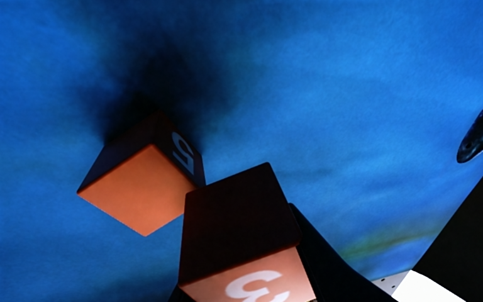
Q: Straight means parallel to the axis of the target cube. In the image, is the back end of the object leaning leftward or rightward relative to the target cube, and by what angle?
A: Leftward, 4°
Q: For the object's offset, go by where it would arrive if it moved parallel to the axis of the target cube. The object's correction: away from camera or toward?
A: Toward the camera.
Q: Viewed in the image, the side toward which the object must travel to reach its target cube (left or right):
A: Left
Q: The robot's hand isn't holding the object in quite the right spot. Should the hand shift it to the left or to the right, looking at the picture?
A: It should shift it to the left.
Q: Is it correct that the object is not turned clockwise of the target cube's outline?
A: No
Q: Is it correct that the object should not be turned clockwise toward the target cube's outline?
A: Yes
